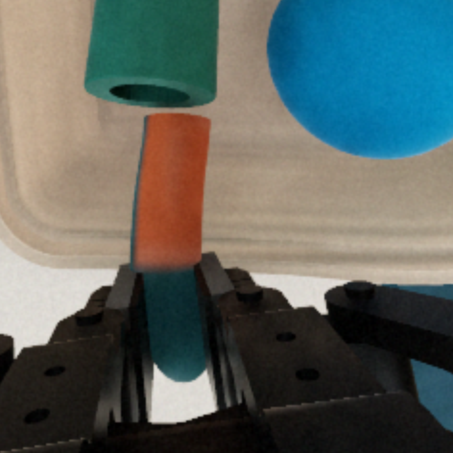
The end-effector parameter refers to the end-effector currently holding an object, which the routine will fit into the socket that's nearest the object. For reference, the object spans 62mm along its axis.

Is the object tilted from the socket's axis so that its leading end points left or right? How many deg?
left, 1°
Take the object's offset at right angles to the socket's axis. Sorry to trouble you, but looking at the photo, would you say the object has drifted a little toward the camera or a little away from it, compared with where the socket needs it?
away
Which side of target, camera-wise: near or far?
Far.
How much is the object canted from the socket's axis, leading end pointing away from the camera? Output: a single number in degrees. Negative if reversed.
-1
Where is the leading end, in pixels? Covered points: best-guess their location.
[177, 118]
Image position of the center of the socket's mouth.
[149, 94]
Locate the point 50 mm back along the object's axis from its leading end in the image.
[168, 323]
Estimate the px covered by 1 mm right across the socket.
3.9
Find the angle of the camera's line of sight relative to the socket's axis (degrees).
77°
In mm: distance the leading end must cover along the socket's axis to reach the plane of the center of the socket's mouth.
3.3 mm
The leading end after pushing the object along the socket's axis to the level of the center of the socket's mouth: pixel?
[178, 106]
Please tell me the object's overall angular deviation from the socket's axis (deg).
2°
